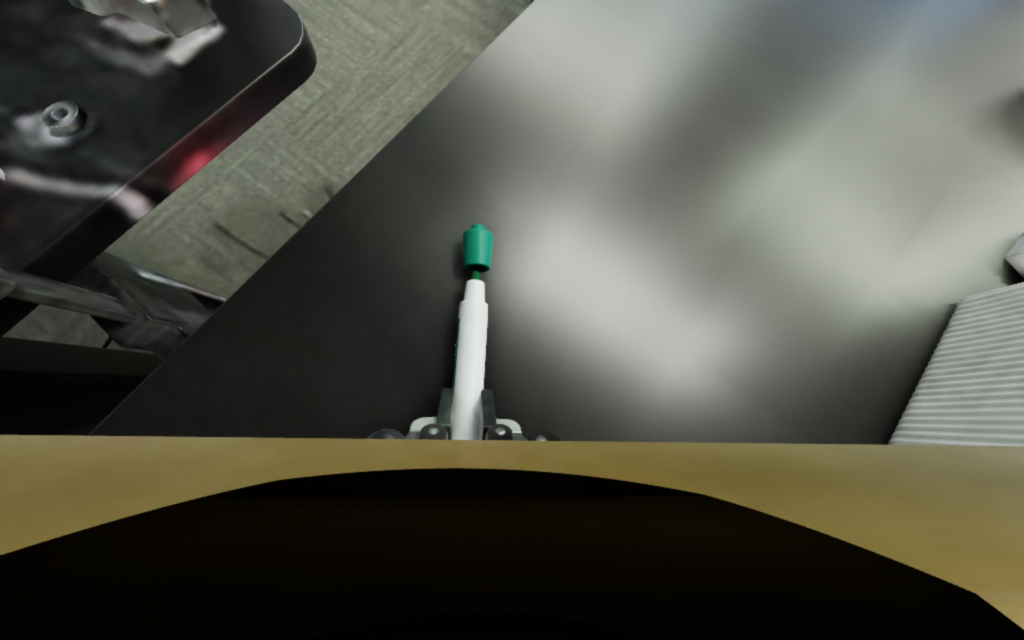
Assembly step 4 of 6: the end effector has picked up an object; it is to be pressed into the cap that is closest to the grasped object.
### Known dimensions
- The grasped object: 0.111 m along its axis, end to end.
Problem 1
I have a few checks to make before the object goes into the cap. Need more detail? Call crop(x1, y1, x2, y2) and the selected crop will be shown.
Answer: crop(420, 250, 520, 350)
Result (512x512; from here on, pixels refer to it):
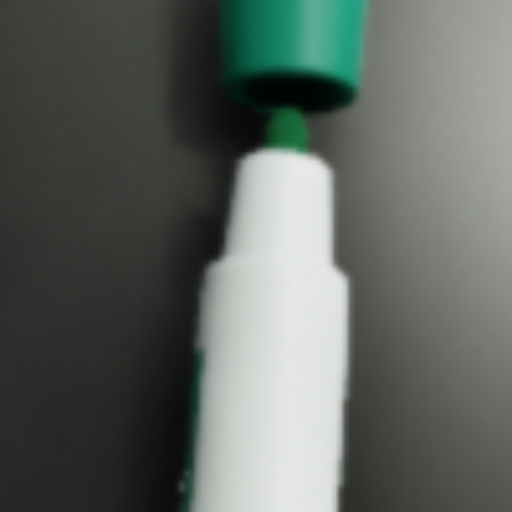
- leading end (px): (288, 111)
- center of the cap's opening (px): (290, 94)
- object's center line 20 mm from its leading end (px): (277, 267)
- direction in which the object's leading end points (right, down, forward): [0.04, -0.97, 0.23]
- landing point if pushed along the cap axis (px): (289, 93)
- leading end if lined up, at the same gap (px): (289, 111)
